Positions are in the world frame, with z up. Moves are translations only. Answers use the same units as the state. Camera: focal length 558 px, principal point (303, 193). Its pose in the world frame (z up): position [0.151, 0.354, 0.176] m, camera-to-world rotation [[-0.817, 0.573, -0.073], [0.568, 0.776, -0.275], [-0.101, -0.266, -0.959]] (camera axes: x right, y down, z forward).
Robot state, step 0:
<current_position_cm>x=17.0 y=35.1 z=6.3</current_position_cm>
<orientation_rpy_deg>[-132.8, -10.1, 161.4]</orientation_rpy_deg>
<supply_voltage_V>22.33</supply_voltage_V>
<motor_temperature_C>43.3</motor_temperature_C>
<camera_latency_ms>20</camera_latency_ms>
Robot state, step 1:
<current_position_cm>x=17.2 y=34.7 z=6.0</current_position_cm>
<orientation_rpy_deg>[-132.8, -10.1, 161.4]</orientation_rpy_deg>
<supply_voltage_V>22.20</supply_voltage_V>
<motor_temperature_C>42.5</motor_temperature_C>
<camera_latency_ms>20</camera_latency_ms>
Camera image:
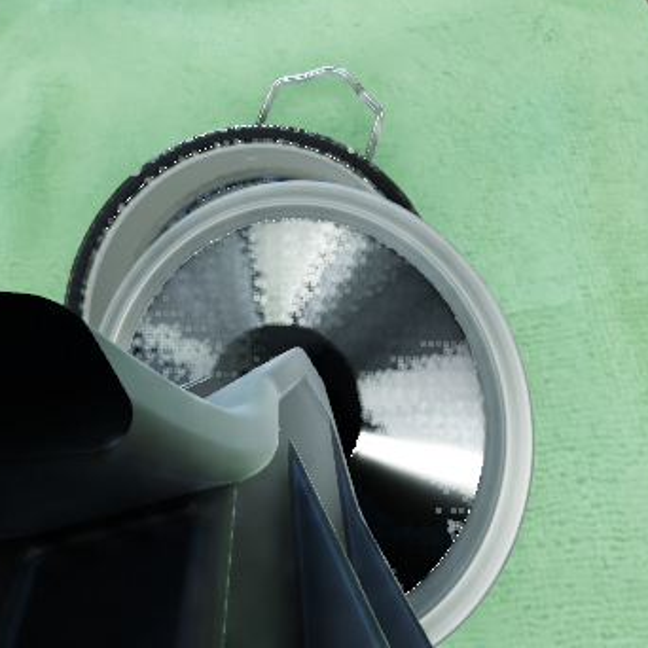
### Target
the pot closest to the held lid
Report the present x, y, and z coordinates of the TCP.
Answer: x=17.2 y=34.7 z=6.0
